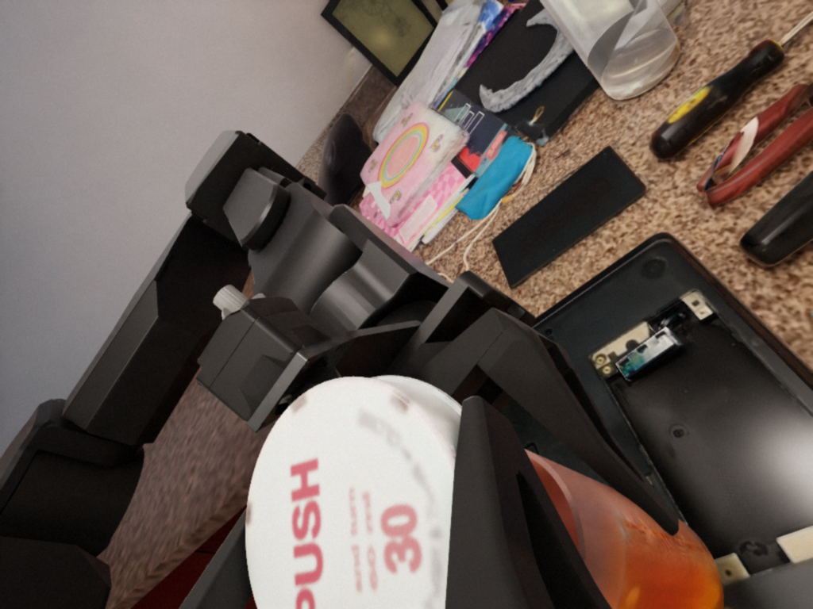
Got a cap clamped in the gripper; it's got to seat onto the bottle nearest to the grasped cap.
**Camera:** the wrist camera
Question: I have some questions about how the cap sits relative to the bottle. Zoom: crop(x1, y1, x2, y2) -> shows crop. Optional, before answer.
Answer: crop(190, 139, 660, 609)
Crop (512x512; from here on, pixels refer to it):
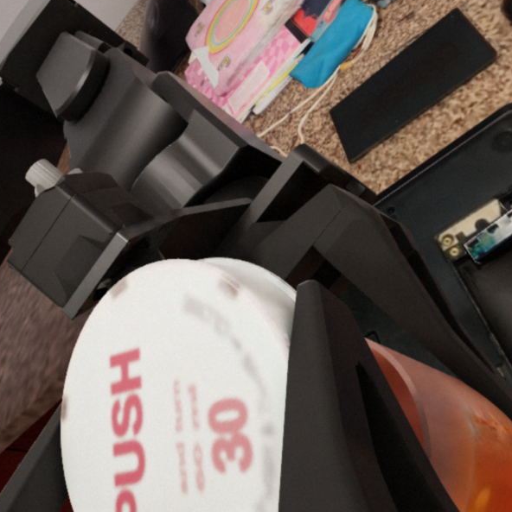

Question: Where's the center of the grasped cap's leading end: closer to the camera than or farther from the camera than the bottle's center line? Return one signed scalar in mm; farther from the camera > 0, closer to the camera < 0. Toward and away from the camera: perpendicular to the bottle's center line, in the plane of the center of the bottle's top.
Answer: 0

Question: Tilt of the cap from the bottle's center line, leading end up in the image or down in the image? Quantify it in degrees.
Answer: up, 15 degrees

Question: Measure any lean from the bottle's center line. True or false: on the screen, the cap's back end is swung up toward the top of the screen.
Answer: False

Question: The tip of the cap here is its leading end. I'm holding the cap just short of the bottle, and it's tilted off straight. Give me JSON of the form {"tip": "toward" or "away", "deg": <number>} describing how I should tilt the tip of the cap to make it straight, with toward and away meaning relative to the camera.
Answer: {"tip": "toward", "deg": 15}
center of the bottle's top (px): (332, 438)
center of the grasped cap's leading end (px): (211, 408)
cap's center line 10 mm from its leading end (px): (177, 417)
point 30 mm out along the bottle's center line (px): (242, 418)
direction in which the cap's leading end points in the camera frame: [0.56, 0.23, 0.79]
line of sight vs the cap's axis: 38 degrees

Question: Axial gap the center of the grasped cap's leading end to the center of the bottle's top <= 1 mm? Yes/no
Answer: no
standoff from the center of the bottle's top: 38 mm
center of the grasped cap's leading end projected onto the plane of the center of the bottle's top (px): (331, 435)
